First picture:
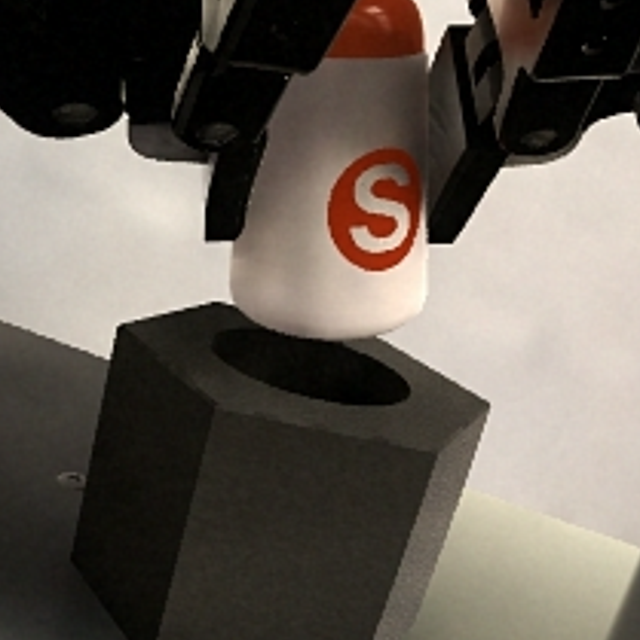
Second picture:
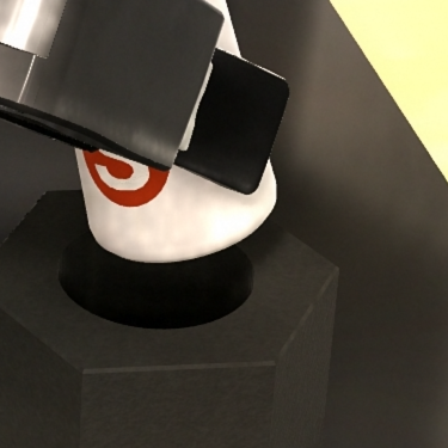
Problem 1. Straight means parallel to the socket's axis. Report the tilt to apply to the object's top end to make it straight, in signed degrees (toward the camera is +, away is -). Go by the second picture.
+4°

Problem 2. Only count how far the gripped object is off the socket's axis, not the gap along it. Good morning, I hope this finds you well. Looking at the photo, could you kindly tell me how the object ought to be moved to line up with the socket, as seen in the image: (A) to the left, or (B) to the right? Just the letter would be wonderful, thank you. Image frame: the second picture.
A

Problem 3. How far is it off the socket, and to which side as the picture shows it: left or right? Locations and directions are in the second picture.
5.0 mm to the right

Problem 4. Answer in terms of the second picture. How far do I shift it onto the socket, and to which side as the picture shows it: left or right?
5.0 mm to the left

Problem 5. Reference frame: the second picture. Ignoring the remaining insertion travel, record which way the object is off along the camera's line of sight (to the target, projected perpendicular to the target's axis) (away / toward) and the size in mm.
Away, 2.9 mm

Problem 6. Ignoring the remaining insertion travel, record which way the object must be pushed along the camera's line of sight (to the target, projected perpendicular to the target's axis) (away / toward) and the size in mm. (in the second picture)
Toward, 2.9 mm

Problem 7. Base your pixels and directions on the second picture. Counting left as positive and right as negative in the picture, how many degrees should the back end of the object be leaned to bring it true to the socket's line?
-15°

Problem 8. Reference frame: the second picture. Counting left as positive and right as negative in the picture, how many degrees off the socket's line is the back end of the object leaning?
15°
